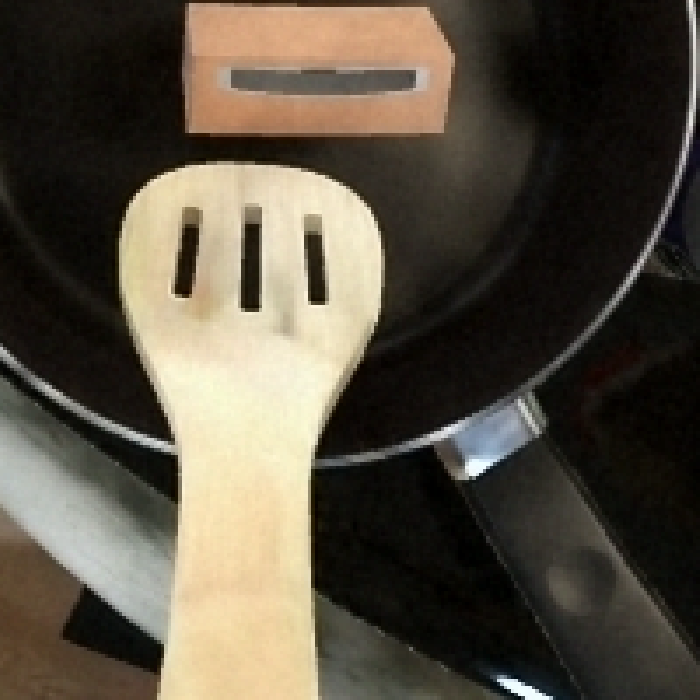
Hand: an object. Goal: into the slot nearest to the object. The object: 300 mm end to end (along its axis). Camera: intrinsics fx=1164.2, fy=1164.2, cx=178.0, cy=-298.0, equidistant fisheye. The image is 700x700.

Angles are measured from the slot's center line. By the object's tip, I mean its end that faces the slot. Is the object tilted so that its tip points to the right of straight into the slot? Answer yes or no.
yes
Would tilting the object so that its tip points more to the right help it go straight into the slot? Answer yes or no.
no
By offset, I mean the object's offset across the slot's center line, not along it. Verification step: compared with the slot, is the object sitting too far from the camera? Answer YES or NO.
YES
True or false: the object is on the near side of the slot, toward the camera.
False
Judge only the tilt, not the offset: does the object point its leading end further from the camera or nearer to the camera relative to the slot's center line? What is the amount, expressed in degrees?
further, 6°
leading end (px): (254, 171)
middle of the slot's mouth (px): (324, 82)
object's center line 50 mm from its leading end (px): (252, 272)
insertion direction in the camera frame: [-0.03, -0.15, 0.99]
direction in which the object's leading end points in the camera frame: [0.07, -0.06, 1.00]
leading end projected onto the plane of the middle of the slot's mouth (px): (253, 165)
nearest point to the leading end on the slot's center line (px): (325, 87)
